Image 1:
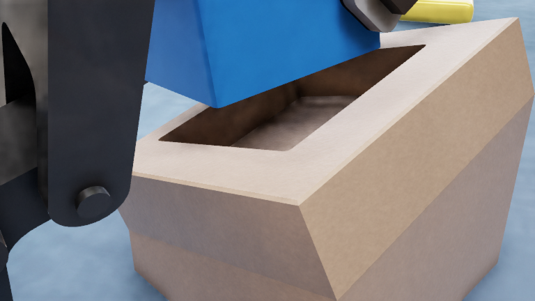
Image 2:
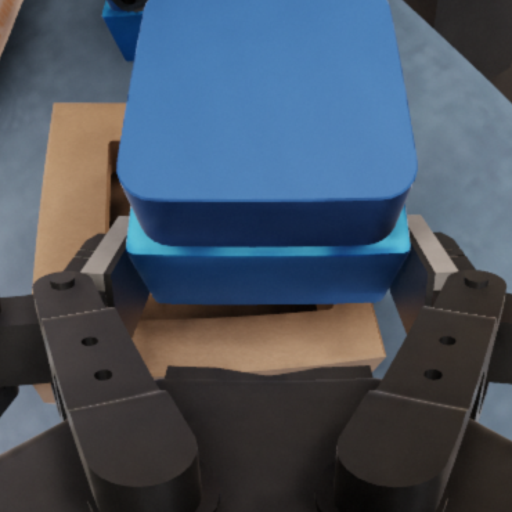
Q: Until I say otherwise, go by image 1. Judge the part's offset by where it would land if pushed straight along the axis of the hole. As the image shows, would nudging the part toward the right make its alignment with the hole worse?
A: No
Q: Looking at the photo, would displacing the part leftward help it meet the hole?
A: No
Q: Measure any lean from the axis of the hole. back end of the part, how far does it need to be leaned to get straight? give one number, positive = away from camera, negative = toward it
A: +3°
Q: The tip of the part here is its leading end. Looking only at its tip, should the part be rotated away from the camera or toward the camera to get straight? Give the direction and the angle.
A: Toward the camera, 3°
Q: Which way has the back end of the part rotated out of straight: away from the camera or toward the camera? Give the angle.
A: Toward the camera, 3°
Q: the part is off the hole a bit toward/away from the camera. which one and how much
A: away, 14 mm
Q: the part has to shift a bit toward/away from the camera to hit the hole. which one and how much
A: toward, 14 mm
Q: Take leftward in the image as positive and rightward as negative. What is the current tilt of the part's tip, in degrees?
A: 13°
